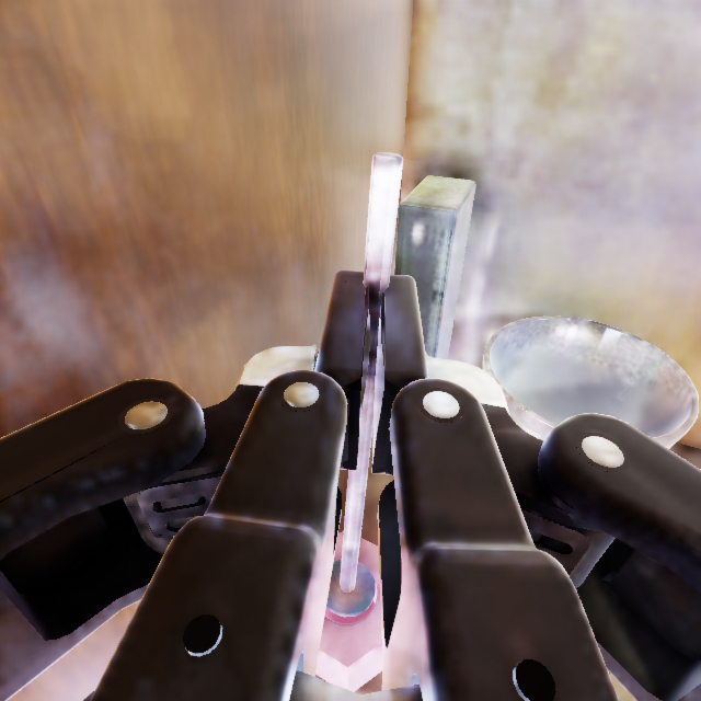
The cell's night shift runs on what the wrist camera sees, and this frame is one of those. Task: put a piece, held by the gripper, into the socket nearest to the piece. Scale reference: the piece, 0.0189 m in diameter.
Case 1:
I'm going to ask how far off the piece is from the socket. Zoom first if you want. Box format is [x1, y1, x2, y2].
[210, 420, 480, 690]
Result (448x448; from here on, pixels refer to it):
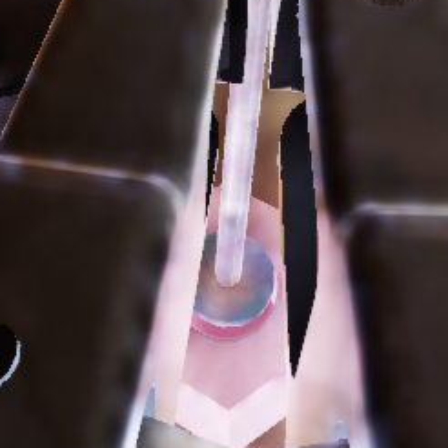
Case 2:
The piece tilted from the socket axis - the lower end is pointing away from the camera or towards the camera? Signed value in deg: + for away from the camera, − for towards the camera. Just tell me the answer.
-4.3
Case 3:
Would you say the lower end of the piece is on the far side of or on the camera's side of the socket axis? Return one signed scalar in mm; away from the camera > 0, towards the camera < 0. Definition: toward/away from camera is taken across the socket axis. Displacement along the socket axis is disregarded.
-0.1
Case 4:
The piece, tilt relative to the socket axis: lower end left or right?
left
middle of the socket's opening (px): [226, 283]
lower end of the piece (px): [227, 279]
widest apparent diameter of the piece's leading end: 95 px
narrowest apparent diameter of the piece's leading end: 92 px
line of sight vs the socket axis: 23.7°
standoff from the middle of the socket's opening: 2.1 mm
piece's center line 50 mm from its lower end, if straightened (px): [223, 136]
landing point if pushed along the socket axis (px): [227, 283]
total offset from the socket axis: 0.3 mm
